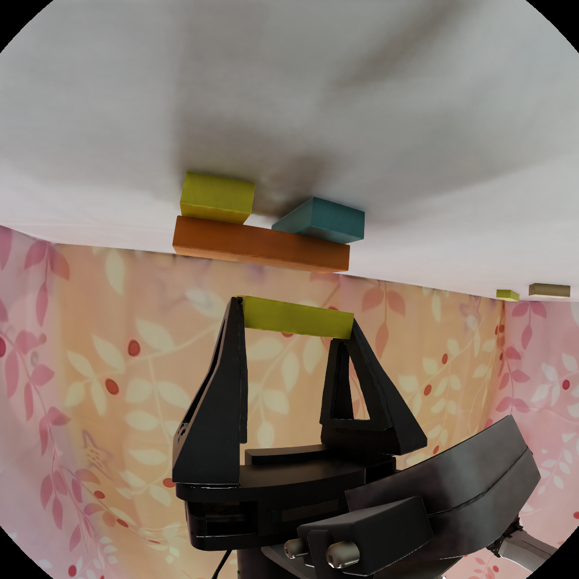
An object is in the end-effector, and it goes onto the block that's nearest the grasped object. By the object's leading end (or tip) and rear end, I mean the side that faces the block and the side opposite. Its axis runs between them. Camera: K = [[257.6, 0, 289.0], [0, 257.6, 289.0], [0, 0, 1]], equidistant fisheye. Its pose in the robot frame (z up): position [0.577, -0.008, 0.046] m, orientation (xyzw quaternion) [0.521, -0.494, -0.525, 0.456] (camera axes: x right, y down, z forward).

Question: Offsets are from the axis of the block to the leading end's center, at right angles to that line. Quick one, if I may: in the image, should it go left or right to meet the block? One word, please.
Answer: left
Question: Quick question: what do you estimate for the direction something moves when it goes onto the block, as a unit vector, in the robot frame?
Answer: [0.00, 0.00, -1.00]
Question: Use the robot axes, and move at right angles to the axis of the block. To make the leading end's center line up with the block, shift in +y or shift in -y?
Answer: +y
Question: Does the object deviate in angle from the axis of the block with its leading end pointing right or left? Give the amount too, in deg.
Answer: right, 4°
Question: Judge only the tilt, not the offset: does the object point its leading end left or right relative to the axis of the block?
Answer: right
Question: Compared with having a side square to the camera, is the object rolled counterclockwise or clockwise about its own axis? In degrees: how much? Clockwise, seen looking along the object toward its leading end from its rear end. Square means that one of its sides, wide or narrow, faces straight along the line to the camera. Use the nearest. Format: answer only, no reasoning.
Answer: clockwise, 23°
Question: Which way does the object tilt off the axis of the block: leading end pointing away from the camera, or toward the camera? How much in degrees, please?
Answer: away, 1°
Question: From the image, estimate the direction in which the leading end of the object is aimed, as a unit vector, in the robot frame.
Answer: [-0.03, -0.06, -1.00]
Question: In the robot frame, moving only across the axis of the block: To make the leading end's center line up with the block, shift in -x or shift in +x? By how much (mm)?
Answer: Unclear from this view: probably between 4.0 mm +x and 15.0 mm +x. A closer look or another angle would help.
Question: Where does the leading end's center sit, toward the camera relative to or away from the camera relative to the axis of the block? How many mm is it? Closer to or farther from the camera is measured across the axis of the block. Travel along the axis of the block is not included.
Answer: Can't tell exactly from this view: somewhere between 6.0 mm toward and 9.0 mm away. A closer look or another angle would help.
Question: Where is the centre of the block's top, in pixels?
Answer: (260, 261)
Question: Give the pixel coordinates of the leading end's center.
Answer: (294, 303)
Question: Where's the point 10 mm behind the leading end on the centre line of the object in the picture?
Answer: (291, 322)
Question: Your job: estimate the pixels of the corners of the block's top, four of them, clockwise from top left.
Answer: (172, 246), (349, 271), (323, 273), (177, 254)
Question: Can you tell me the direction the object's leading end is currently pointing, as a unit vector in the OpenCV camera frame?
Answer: [0.16, -0.99, 0.06]
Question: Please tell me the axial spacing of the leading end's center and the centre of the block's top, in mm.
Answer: 19.9 mm
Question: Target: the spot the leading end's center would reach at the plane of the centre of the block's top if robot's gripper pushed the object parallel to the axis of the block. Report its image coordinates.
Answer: (297, 266)
